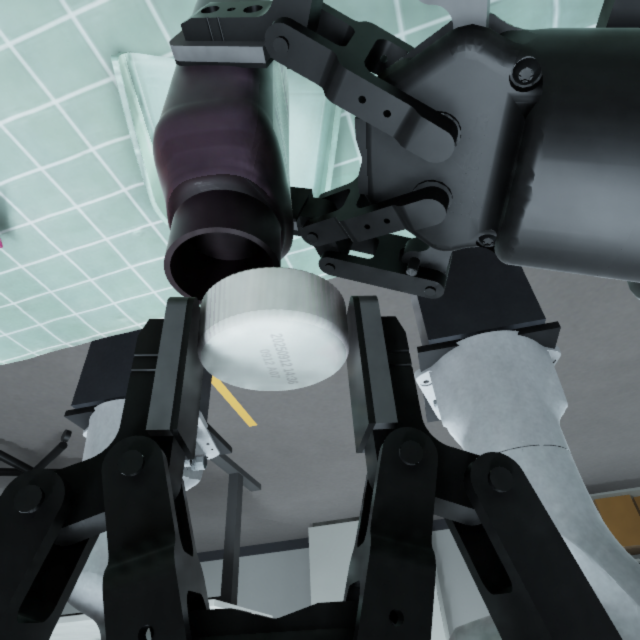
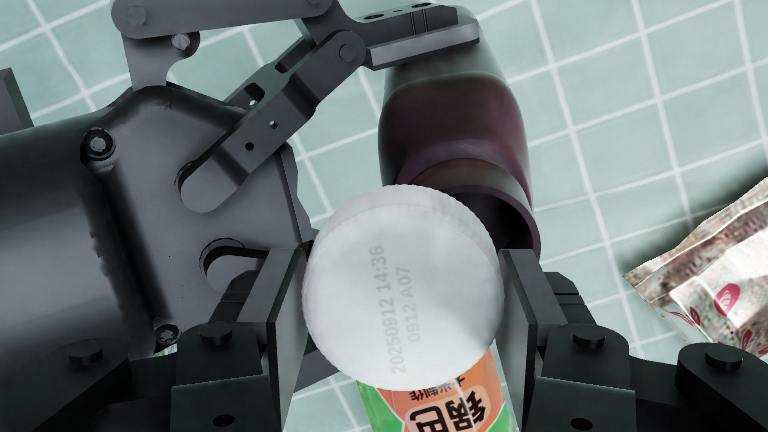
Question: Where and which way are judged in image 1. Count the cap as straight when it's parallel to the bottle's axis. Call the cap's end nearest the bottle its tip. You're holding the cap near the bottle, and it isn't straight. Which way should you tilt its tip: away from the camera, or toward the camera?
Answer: away

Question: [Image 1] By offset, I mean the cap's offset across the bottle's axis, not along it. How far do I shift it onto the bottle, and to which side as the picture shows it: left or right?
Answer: 15.5 mm to the left

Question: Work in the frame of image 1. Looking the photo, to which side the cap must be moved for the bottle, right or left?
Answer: Left

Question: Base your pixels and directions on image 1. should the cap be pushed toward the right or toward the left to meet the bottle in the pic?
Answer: toward the left
